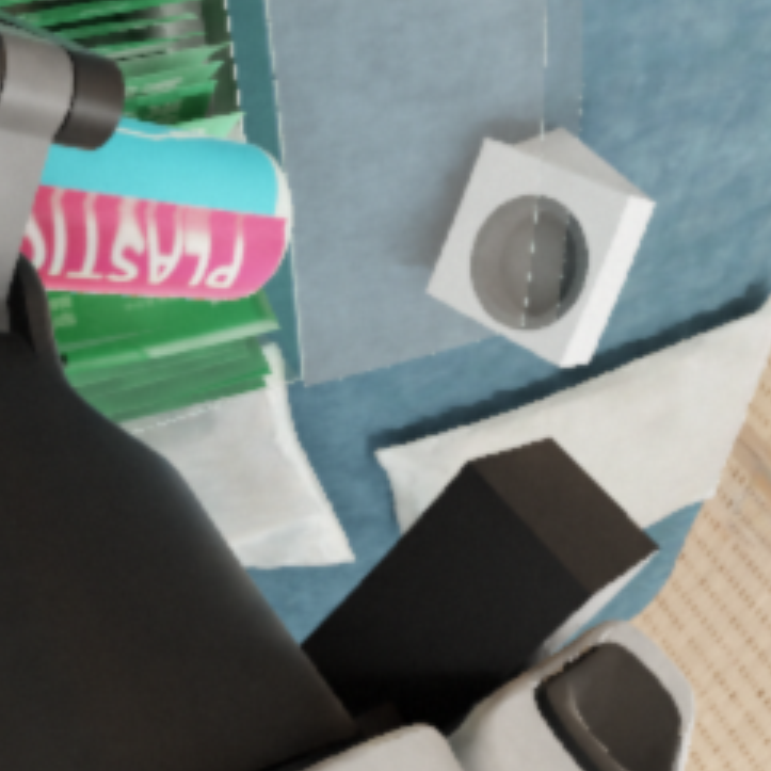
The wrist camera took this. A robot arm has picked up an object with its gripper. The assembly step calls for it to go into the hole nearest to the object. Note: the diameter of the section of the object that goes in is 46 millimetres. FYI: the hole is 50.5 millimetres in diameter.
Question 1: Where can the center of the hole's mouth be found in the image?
(527, 262)
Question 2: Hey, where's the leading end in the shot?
(238, 221)
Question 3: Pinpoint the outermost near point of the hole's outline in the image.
(576, 267)
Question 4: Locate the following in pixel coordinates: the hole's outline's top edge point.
(533, 207)
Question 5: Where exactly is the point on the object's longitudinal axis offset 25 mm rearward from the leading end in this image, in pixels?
(173, 213)
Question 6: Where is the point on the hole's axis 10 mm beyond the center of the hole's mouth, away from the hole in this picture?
(517, 261)
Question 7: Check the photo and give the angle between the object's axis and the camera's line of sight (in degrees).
46
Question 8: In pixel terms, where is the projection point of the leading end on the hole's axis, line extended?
(224, 227)
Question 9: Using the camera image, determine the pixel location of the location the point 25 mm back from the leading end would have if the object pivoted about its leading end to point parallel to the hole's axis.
(172, 211)
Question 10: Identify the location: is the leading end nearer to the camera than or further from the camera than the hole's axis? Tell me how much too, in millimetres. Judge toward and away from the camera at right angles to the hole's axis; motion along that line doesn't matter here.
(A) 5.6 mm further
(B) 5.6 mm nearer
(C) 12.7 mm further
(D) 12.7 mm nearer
B
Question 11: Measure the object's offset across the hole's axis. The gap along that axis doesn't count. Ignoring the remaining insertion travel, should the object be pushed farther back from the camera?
Yes.
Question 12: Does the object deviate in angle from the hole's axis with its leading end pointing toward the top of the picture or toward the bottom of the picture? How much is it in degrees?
1° up
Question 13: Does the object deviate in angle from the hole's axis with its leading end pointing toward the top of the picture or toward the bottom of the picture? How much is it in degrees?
1° up
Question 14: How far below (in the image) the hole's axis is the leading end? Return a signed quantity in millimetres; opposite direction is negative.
-2.5
